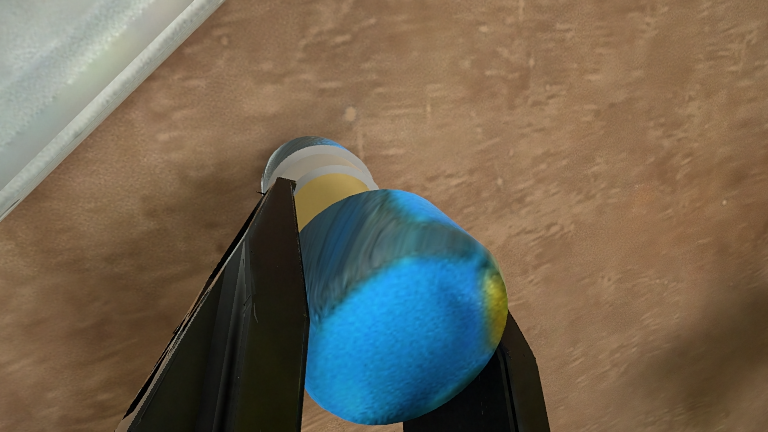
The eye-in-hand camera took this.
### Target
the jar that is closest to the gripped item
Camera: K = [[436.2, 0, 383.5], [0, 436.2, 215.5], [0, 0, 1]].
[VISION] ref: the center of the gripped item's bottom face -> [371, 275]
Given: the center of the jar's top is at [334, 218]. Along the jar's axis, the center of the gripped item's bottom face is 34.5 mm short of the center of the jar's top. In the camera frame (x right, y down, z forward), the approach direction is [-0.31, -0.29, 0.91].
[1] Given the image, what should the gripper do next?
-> Tilt the gripped item's rear end 4° left and 7° toward the top of the picture, pivoting on its leading end. Then push it straight on.
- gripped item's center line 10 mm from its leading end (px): [392, 307]
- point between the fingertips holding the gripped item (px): [366, 212]
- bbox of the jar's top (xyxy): [279, 164, 385, 268]
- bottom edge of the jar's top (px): [336, 268]
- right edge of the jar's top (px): [386, 213]
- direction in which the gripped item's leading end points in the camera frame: [-0.37, -0.40, 0.84]
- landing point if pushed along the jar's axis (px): [332, 217]
